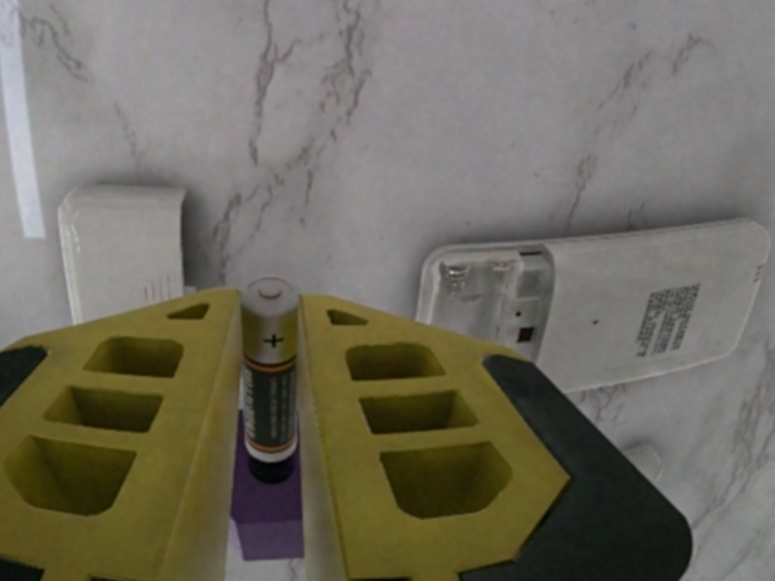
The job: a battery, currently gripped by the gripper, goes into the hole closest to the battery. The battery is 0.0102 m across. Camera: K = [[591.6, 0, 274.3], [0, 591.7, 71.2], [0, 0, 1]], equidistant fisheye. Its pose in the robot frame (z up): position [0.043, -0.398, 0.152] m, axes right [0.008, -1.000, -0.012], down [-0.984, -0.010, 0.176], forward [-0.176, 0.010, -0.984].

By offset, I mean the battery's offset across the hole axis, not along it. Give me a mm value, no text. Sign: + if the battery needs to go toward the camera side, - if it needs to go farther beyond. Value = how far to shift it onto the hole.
-3.4

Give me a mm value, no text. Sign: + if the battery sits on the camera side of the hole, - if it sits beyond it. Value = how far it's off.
3.4

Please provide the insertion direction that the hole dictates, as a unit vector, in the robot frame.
[-0.93, 0.00, -0.37]

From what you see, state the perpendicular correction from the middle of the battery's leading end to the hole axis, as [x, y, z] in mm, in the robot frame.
[1.3, 0.0, -3.2]

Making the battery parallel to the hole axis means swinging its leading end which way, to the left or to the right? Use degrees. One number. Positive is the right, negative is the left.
0

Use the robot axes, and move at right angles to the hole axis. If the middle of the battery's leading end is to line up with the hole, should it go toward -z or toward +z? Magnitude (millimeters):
-z, 3.2 mm

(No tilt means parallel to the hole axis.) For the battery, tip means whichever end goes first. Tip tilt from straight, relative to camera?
11° toward the camera.

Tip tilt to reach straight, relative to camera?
11° away from the camera.

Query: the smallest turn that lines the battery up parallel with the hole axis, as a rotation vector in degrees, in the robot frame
[0, -11, 0]

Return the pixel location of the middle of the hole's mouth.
(271, 462)

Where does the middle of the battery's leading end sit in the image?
(271, 443)

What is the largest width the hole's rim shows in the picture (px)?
49 px

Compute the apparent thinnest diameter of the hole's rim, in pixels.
42 px

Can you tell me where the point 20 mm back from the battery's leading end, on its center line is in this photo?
(270, 385)

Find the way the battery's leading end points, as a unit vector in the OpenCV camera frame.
[0.00, 0.93, 0.36]

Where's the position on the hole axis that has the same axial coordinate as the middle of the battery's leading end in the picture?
(271, 428)

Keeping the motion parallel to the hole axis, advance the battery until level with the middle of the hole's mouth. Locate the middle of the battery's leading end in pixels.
(271, 475)
